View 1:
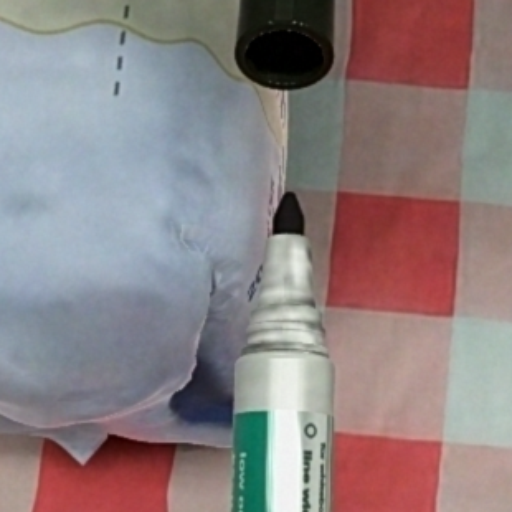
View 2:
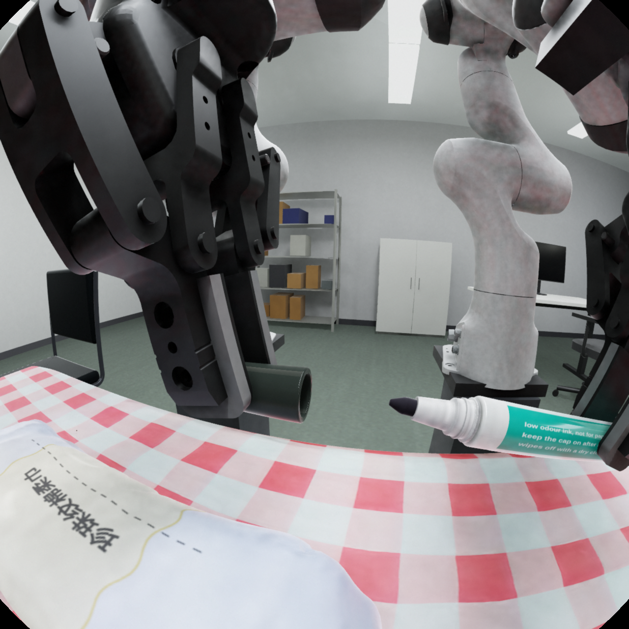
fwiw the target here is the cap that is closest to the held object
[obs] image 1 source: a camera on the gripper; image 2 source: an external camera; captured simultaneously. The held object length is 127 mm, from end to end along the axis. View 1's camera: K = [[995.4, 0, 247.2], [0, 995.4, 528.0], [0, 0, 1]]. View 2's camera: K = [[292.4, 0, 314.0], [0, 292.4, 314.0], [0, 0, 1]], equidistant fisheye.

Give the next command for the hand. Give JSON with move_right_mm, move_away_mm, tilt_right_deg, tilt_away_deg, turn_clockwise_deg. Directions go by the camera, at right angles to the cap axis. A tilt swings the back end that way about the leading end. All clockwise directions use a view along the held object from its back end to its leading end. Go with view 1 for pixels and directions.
{"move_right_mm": -2.0, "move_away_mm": -0.4, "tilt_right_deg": -2, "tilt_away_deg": -12, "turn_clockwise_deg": 0}
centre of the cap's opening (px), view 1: [284, 58]
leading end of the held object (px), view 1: [289, 193]
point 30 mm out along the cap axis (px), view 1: [274, 226]
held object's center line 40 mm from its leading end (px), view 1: [282, 446]
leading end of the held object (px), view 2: [389, 402]
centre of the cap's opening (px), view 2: [305, 395]
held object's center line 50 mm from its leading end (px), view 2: [528, 431]
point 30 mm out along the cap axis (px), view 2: [411, 405]
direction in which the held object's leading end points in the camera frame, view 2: [-0.96, -0.26, 0.14]
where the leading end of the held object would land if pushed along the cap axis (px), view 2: [307, 393]
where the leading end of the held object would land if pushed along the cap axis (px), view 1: [296, 61]
